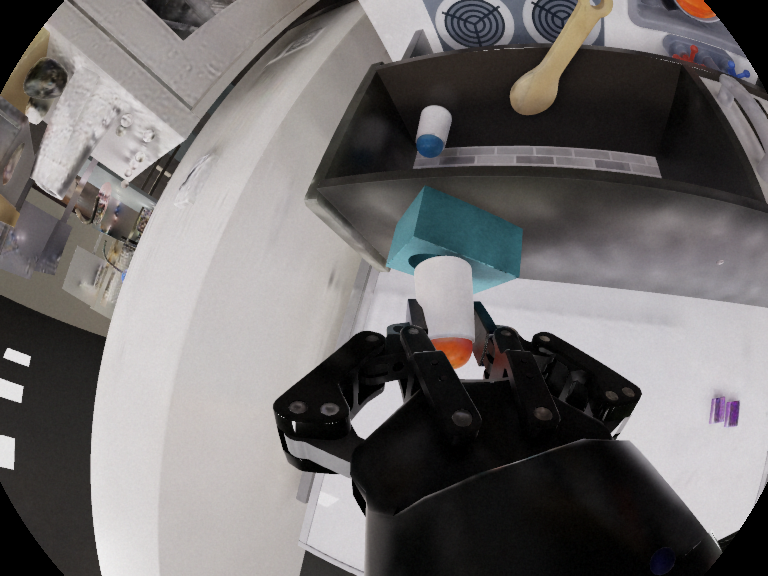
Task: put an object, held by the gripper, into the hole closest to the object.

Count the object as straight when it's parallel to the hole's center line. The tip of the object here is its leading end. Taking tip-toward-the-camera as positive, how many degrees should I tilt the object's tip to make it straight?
9 degrees

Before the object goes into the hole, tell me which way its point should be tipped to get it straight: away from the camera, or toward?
Toward

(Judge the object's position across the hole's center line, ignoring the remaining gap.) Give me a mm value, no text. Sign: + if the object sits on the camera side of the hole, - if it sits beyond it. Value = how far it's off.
11.6

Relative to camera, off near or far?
Near

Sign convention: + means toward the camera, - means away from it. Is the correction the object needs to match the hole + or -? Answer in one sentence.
The correction is -.

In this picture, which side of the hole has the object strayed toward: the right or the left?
It has strayed toward the right.

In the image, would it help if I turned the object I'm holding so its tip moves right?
Yes

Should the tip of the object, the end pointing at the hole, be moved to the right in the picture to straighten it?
Yes
